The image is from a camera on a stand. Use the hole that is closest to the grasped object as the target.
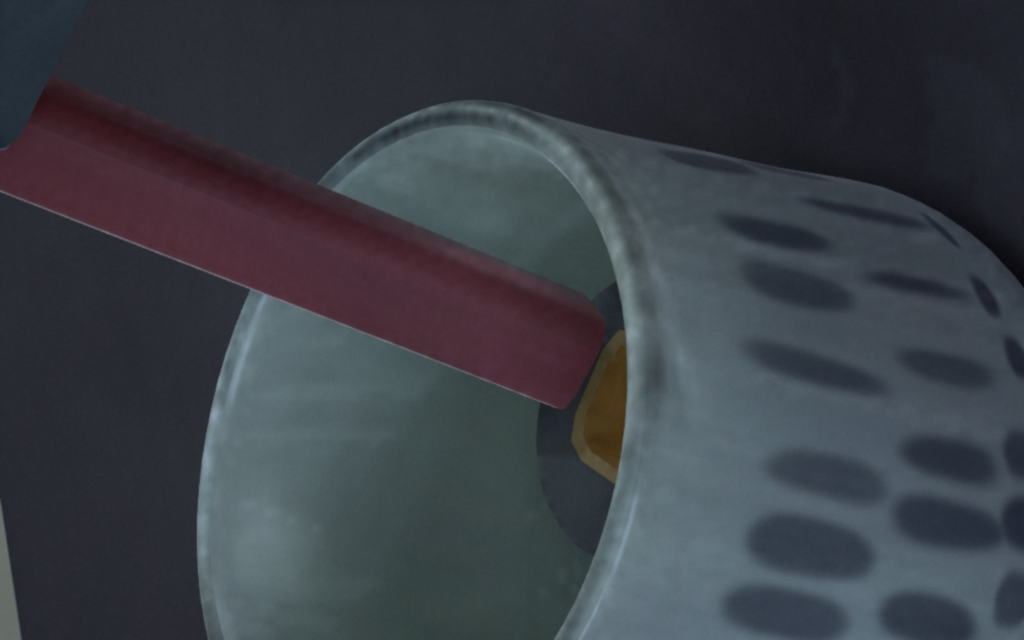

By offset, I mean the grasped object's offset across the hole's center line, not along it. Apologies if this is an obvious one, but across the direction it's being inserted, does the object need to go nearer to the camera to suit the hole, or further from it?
further
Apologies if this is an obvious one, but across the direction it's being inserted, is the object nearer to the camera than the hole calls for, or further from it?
nearer
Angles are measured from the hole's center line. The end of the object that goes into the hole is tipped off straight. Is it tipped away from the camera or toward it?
toward
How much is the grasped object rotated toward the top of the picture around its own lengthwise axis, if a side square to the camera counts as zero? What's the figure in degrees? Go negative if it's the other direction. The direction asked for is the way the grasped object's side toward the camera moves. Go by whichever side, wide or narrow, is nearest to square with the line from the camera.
-15
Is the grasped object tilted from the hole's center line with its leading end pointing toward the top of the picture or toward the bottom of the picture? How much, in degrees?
down, 6°
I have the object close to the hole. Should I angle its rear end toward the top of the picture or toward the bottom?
Bottom
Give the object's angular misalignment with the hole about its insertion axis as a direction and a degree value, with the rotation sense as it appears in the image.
clockwise 7 deg
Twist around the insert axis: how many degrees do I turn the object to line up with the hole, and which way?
7°, counterclockwise
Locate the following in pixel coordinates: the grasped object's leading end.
[570, 350]
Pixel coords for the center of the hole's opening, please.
[634, 412]
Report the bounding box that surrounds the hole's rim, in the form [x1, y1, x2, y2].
[584, 344, 686, 481]
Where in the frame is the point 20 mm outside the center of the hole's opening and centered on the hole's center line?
[531, 385]
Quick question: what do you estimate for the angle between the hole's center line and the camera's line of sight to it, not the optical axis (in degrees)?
48°
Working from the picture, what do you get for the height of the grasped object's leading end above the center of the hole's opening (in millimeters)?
18.4 mm
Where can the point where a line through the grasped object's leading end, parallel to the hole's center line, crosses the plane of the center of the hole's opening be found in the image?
[664, 376]
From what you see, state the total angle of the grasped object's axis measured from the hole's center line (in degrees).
16°
